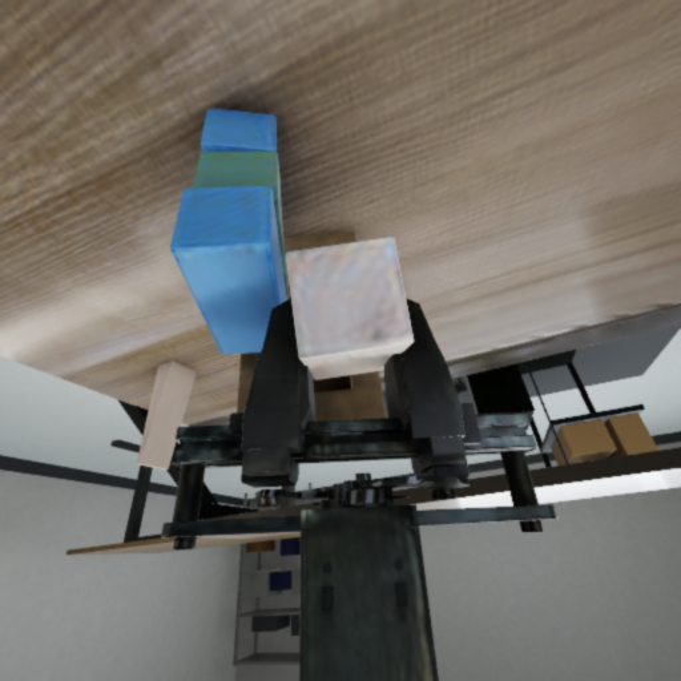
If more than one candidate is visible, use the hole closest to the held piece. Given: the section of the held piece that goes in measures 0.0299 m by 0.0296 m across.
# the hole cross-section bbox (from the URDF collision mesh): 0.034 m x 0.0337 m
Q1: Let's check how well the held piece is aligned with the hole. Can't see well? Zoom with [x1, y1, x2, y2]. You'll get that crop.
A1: [210, 150, 510, 450]
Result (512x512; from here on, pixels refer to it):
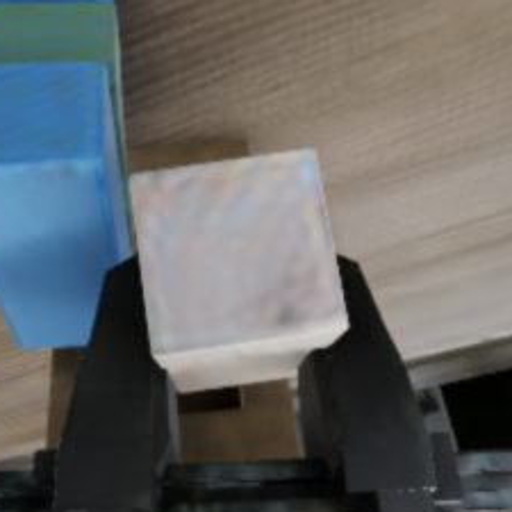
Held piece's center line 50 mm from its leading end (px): (225, 269)
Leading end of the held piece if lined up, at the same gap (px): (168, 322)

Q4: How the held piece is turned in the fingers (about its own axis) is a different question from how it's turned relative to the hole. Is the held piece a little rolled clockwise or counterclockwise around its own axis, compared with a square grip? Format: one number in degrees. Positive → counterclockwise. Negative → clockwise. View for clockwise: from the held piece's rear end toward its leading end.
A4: 6.1
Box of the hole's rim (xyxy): [115, 303, 244, 421]
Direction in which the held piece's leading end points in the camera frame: [0.02, 0.19, 0.98]
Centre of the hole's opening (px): (176, 359)

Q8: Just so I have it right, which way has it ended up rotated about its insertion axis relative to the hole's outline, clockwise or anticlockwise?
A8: Anticlockwise

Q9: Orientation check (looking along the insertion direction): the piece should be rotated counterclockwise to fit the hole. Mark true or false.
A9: False
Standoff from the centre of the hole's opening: 19.1 mm
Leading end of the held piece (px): (229, 326)
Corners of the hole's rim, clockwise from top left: (116, 315), (231, 303), (244, 408), (115, 421)
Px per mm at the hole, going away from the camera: 3.1

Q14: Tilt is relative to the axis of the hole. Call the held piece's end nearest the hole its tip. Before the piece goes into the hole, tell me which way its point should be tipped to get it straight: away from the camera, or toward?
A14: Toward

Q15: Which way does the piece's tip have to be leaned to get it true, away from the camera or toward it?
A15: Toward

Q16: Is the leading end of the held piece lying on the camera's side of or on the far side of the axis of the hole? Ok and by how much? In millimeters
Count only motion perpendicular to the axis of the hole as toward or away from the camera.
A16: Camera's side, 3.8 mm

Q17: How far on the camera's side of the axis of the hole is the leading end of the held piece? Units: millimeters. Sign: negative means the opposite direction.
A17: 3.8

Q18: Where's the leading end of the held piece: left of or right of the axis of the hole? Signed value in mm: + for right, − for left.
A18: 14.8

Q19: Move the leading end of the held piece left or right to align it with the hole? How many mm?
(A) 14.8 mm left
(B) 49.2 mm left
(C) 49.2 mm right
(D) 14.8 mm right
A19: A
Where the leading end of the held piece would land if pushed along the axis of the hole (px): (231, 363)
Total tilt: 21.0°
